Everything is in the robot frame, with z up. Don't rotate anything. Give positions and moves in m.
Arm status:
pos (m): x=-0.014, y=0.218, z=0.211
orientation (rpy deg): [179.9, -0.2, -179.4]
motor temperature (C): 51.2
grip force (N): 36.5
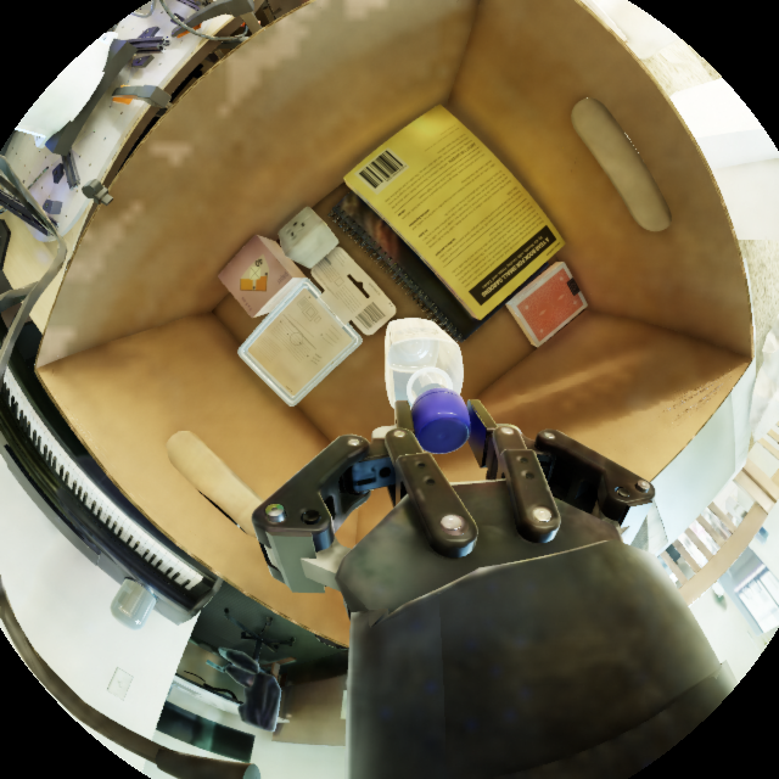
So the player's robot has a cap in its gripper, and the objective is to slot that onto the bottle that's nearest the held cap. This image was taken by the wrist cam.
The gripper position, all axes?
x=-0.014, y=0.218, z=0.211
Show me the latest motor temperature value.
51.2 C
